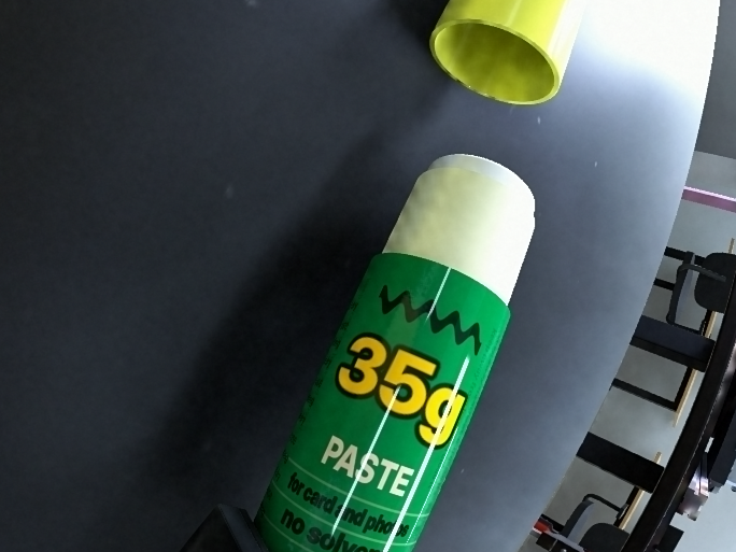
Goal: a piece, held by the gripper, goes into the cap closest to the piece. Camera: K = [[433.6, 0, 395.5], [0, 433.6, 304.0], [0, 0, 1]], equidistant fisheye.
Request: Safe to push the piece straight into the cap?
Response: No. Swing the piece's rear end 14° away from the camera, pivoting on its leading end. Move the piece 7.8 mm left and 8.0 mm towards the camera. Then guide it straight in.
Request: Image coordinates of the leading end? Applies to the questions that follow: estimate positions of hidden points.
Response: (481, 189)
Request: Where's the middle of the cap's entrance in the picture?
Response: (493, 65)
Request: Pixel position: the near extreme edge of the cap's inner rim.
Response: (504, 29)
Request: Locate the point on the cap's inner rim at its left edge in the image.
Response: (434, 43)
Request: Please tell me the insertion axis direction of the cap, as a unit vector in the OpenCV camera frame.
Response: [0.39, -0.92, -0.01]
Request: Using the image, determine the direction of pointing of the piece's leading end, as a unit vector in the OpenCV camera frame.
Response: [0.40, -0.89, 0.23]
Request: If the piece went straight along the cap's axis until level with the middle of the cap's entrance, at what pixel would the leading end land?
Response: (518, 95)
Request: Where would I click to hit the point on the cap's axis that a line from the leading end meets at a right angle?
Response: (451, 164)
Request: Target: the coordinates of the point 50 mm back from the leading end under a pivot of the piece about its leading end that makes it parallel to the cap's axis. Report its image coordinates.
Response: (391, 402)
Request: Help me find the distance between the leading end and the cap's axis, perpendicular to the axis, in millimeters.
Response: 11.2 mm
